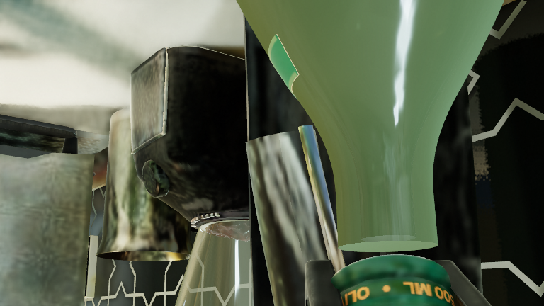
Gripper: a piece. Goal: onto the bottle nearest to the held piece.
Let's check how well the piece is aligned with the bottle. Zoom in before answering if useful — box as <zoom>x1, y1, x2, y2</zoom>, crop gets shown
<zoom>300, 116, 490, 306</zoom>
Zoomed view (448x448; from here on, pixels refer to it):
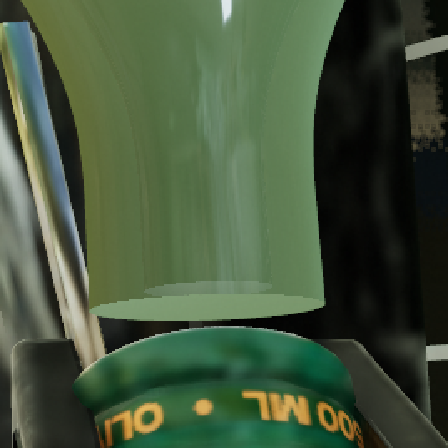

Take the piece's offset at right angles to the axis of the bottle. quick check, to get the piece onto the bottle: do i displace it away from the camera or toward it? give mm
toward the camera, 5 mm

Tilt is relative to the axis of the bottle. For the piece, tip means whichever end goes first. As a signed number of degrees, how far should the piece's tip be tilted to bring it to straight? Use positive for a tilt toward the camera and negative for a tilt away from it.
+22.0°

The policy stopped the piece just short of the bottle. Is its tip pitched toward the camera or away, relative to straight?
Its tip is pitched away from the camera.

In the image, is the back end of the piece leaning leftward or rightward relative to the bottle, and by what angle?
Rightward, 4.2°

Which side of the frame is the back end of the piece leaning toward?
Right
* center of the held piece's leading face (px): [205, 387]
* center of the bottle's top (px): [205, 308]
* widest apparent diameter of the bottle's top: 236 px
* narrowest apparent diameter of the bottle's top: 26 px
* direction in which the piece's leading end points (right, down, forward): [-0.01, -0.79, 0.62]
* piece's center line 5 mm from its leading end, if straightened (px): [208, 434]
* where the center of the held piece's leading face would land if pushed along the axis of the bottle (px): [200, 313]
